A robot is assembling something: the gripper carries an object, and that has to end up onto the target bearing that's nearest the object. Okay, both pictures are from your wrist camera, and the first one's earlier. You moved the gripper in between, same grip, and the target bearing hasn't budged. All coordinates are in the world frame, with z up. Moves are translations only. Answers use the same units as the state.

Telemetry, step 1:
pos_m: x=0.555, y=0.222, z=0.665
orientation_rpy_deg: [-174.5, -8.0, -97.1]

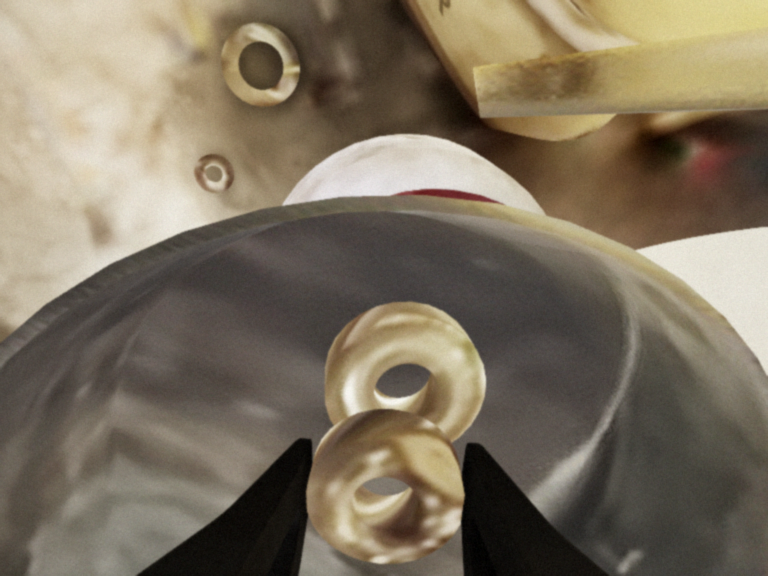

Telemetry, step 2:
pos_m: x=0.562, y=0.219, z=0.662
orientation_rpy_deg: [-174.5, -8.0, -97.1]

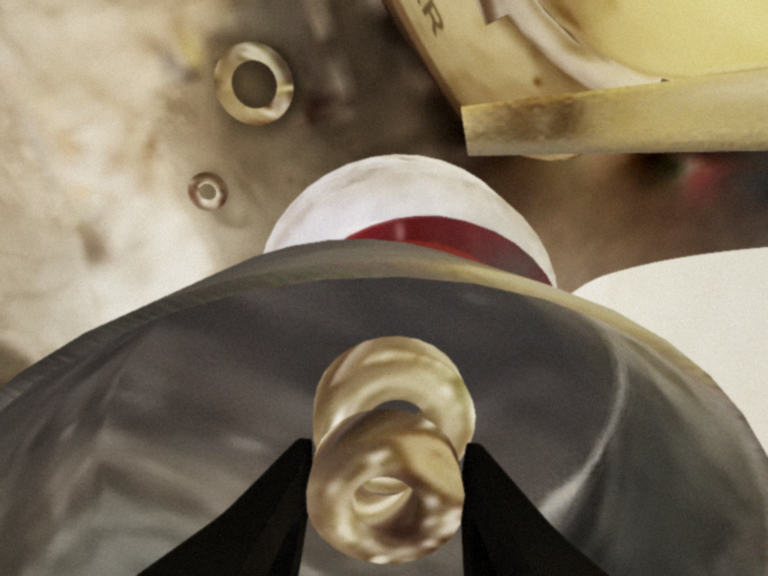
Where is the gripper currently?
x=0.562, y=0.219, z=0.662
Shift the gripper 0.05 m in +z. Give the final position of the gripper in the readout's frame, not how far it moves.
x=0.562, y=0.219, z=0.712
